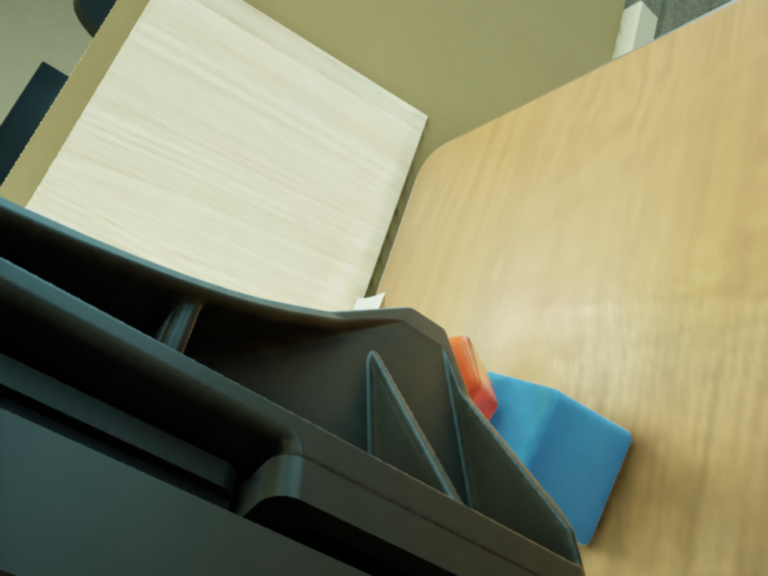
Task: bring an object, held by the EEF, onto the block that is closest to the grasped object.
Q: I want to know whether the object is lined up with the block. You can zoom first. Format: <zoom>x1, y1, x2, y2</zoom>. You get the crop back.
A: <zoom>350, 250, 660, 560</zoom>
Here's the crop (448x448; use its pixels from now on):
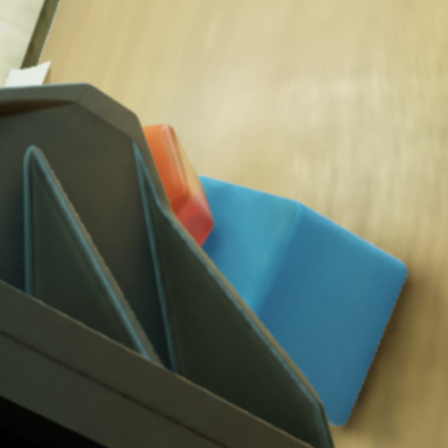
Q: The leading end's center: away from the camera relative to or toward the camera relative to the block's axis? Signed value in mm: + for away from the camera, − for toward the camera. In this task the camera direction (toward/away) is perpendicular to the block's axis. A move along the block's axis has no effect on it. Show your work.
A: Leading end at (182, 226), block at (205, 264)
Gap along the axis ≈ 1.8 mm
Pushed straight on, it lands at (189, 230)
Its miss has a component of 29.8 px away from the camera
Scale that way ≈ 3.76 px/mm
Offset = 29.8 / 3.76 = 7.9 mm
=> 7.9
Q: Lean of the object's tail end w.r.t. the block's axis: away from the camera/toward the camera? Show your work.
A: If it were straight, the object would be seen about 51° from end-on
It's seen about 48° from end-on
Its tail end leans 51 - 48 = 3° toward the camera, so its leading end points away from the camera
=> Toward
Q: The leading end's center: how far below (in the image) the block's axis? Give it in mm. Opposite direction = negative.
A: -4.0
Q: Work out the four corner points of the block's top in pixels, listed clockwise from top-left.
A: (191, 169), (298, 200), (223, 380), (124, 321)
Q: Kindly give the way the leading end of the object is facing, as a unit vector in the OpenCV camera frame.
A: [0.75, 0.43, 0.51]
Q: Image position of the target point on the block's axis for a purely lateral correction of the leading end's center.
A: (198, 261)
